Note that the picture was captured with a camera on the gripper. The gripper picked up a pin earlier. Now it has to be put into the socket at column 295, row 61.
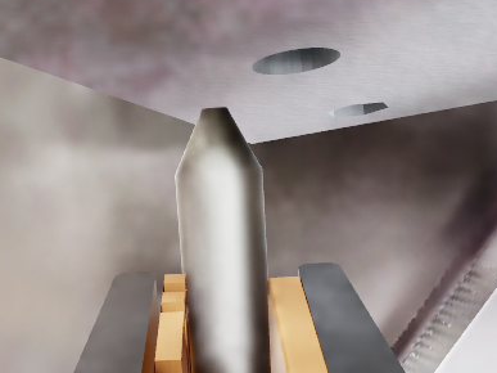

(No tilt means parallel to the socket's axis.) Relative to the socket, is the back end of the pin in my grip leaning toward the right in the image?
No

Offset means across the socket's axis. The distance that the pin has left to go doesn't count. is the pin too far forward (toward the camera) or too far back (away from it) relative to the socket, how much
too far forward, 7.7 mm

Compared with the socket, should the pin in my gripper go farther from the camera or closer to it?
It should go farther from the camera.

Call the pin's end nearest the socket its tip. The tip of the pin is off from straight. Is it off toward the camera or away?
toward

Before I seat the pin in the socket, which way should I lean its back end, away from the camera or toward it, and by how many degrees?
Toward the camera, by 9.1 degrees.

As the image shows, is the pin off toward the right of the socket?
No

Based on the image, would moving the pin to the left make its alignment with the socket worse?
Yes
